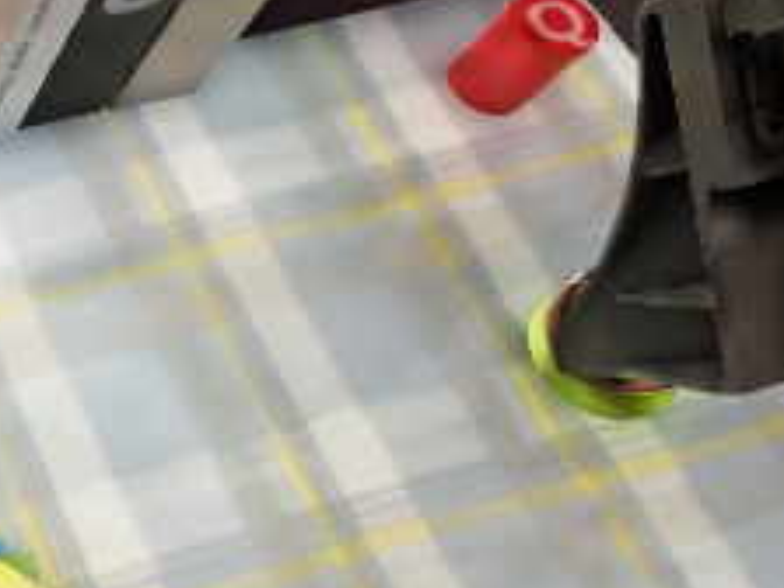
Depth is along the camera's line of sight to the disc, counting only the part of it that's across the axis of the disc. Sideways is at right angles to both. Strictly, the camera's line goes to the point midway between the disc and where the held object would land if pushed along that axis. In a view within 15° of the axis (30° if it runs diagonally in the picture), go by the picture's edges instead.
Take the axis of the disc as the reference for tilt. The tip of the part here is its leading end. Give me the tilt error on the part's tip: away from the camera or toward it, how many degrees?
Away from the camera, 10°
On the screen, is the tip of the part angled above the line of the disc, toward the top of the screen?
Yes
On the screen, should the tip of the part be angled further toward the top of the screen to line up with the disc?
No
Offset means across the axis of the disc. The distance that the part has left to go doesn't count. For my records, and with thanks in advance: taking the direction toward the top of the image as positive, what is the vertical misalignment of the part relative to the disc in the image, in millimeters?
+2.4 mm
